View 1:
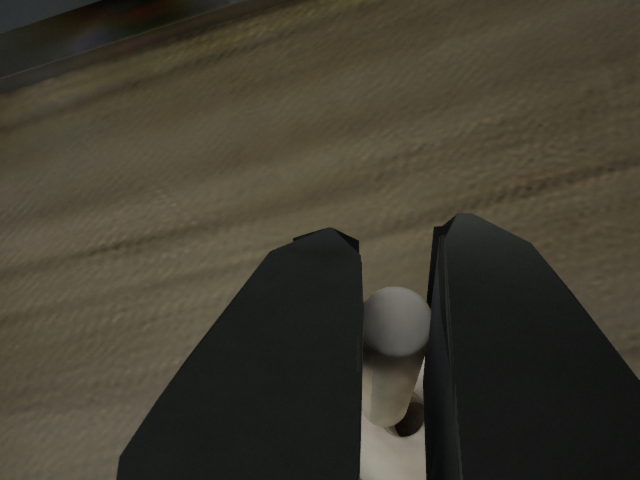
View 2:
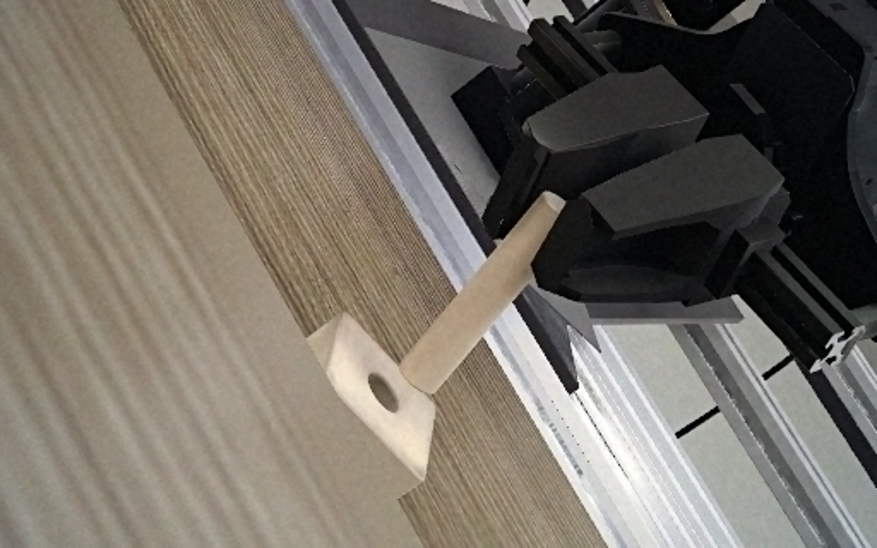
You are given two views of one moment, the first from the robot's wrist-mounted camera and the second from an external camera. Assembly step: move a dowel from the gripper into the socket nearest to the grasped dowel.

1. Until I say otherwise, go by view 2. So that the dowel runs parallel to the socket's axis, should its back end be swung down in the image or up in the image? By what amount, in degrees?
13° down
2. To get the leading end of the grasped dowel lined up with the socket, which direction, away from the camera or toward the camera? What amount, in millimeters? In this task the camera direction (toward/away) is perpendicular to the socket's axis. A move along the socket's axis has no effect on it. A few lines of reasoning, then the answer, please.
Leading end at [416, 379], socket at [384, 392]
Gap along the axis ≈ 8.1 mm
Pushed straight in, it lands at [386, 400]
Its miss has a component of 3.3 px toward the camera
Scale that way ≈ 2.01 px/mm
Offset = 3.3 / 2.01 = 1.6 mm
Final answer: 1.6 mm away
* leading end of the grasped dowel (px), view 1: [383, 402]
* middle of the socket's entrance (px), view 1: [401, 412]
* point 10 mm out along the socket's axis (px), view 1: [393, 405]
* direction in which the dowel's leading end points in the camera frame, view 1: [0.06, 0.46, 0.89]
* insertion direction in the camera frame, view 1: [0.28, 0.39, 0.88]
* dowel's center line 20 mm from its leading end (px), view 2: [476, 308]
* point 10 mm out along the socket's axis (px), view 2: [421, 365]
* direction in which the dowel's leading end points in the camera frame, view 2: [-0.61, 0.73, 0.32]
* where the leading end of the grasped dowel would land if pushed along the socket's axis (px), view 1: [391, 408]
